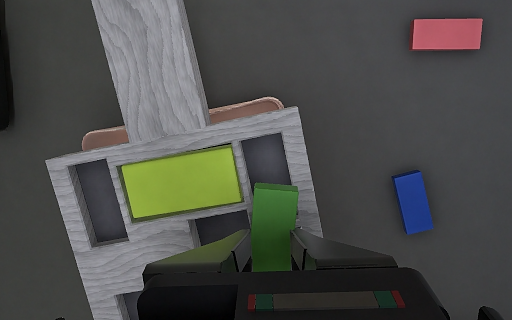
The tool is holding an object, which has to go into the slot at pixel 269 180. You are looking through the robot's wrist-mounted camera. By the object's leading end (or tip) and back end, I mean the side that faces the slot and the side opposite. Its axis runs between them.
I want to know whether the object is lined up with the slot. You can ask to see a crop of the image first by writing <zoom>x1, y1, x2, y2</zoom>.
<zoom>140, 40, 420, 320</zoom>
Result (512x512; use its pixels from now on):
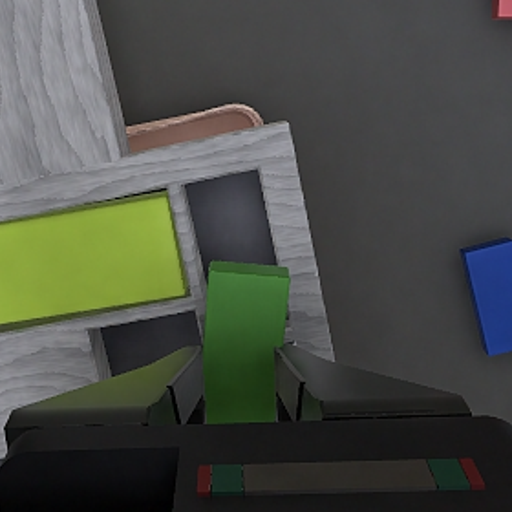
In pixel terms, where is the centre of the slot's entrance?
[236, 257]
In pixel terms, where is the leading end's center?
[242, 343]
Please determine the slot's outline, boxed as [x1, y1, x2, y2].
[179, 167, 291, 342]
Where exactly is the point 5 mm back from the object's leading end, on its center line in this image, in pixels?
[242, 352]
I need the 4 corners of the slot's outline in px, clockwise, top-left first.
[179, 183], [259, 167], [291, 329], [214, 342]
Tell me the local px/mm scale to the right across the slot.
3.7
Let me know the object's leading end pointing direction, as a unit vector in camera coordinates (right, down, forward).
[0.06, -0.29, 0.96]
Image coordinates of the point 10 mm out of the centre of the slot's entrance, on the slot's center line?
[235, 266]
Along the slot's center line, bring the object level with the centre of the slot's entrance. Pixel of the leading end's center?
[243, 318]
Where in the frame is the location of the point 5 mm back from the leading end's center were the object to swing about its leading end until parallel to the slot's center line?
[242, 350]
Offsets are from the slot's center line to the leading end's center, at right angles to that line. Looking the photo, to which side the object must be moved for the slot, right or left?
Left
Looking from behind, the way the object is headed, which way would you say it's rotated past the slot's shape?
Clockwise.
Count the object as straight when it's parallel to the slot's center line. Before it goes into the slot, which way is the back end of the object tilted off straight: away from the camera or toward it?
The back end is tilted 6° away from the camera.
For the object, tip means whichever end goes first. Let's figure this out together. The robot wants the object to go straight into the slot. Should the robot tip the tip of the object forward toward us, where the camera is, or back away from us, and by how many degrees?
Back away from us, 6 degrees.
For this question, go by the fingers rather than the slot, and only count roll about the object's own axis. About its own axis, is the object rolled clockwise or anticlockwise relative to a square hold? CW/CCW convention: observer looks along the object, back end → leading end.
Clockwise
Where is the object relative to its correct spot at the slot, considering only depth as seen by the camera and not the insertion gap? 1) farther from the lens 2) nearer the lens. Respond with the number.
1
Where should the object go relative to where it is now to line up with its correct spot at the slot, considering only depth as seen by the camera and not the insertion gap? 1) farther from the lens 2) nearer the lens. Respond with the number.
2
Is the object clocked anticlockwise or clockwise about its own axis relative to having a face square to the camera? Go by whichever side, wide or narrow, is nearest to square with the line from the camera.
Clockwise
